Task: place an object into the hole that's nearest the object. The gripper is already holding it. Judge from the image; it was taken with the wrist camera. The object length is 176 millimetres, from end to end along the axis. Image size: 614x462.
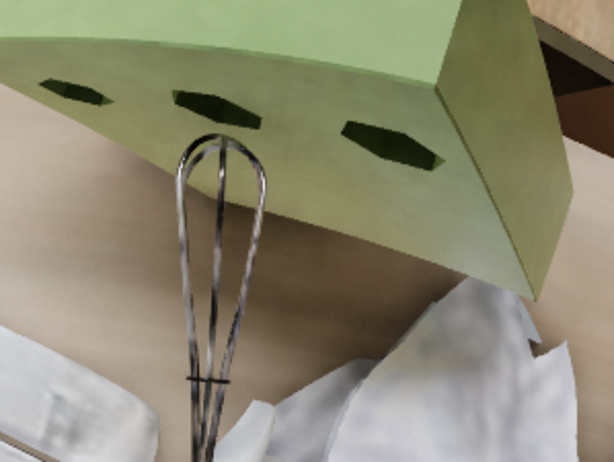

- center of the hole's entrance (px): (216, 109)
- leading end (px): (224, 134)
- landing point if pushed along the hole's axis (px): (232, 112)
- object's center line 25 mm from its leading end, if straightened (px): (183, 253)

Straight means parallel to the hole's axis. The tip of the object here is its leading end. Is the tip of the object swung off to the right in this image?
No.

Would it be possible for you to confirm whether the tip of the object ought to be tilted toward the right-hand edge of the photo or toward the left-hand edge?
It ought to be tilted toward the right-hand edge.

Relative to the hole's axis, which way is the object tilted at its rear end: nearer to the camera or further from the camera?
nearer

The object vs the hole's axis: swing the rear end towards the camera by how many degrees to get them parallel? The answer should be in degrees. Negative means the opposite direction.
-4.4

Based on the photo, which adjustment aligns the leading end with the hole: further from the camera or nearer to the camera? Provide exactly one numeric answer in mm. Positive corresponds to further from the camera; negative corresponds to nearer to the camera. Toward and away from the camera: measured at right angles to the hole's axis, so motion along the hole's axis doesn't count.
2.1
